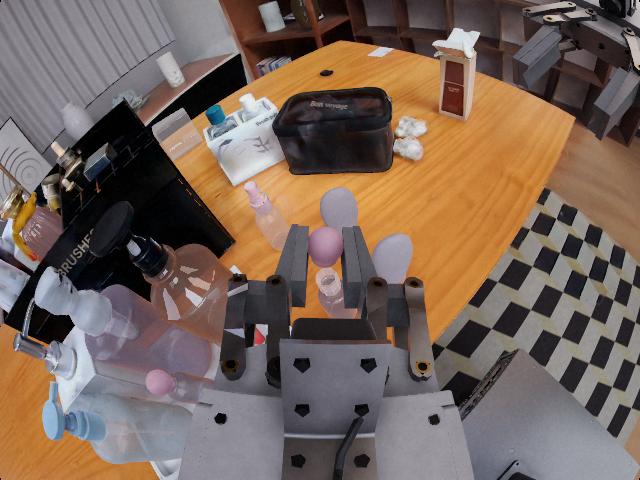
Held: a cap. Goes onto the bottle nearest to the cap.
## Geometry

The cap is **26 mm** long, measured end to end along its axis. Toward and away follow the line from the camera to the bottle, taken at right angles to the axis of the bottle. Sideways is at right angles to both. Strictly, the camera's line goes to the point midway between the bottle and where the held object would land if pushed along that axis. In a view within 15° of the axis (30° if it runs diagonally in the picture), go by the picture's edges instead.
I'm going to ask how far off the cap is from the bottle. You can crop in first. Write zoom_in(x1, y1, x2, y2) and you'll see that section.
zoom_in(280, 220, 380, 320)
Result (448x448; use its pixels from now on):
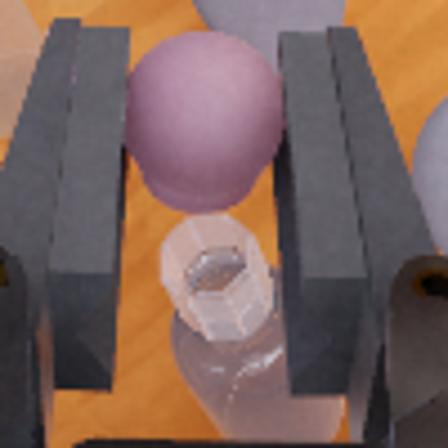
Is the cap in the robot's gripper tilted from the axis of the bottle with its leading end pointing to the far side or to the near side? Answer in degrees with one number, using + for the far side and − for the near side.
-3
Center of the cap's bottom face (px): [199, 166]
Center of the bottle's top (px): [205, 254]
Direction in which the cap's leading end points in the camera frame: [-0.03, 0.66, 0.75]
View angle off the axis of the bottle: 28°
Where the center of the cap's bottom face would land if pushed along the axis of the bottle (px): [233, 244]
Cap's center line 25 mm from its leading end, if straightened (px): [163, 82]
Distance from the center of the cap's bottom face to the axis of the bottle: 5.3 mm
